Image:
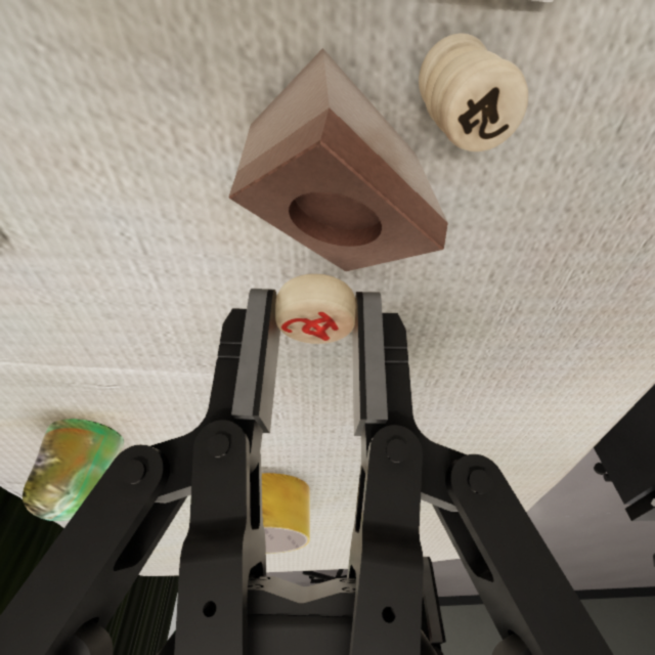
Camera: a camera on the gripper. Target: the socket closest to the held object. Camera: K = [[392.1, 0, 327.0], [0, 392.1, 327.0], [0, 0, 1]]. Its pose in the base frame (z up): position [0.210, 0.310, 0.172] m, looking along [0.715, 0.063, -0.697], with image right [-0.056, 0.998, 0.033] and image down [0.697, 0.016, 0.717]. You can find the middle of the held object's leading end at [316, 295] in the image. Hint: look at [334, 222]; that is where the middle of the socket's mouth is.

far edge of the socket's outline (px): [329, 243]
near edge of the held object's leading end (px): [320, 271]
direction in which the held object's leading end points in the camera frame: [0.02, -0.85, 0.53]
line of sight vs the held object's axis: 54 degrees
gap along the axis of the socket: 24.8 mm
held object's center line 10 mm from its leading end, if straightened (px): [309, 325]
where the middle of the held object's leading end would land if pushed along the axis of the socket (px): [333, 226]

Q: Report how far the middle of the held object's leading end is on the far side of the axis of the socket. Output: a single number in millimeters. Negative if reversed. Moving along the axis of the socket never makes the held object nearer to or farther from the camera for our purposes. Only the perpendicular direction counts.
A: 2.9

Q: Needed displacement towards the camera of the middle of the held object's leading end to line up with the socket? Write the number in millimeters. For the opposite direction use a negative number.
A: 2.9

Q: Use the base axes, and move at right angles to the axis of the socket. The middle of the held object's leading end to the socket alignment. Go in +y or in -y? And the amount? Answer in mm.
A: +y, 0.2 mm

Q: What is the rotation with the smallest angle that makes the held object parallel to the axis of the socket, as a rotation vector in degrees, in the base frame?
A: [10, 16, -2]

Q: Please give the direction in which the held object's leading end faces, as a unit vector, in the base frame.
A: [-0.22, 0.04, -0.98]

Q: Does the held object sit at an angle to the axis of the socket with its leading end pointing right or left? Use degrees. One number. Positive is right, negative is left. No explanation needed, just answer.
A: -9

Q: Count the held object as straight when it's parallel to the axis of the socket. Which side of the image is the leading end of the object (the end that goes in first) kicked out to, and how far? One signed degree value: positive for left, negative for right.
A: 9°

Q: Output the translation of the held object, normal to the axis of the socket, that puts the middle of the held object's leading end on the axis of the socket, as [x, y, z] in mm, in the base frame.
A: [-2.5, 0.2, 1.5]

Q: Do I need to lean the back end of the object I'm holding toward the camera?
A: No.

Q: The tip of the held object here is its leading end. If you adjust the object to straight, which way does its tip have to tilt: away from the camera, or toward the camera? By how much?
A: Toward the camera, 17 degrees
